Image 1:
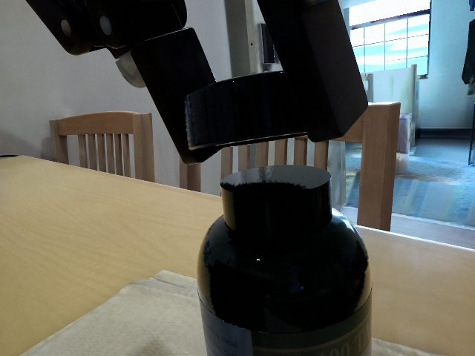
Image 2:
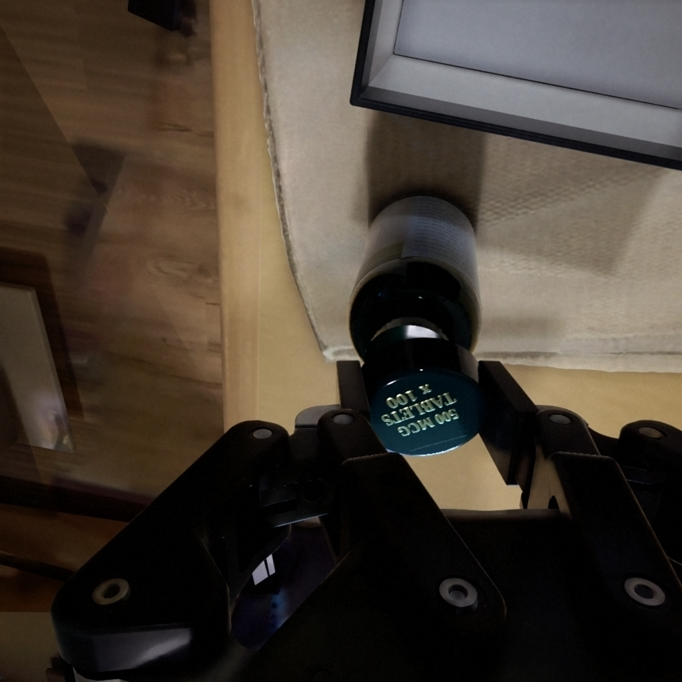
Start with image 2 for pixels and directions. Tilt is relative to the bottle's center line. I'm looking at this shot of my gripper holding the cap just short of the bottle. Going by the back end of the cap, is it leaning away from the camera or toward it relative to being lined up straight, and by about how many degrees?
Away from the camera, 7°
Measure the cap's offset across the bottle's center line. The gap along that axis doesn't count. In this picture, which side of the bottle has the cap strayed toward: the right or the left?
It has strayed toward the right.
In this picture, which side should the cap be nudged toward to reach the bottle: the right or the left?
It should be nudged toward the left.
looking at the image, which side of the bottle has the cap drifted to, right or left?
right
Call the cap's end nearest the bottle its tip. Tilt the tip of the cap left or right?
Right
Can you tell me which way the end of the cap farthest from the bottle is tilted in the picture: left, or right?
Right
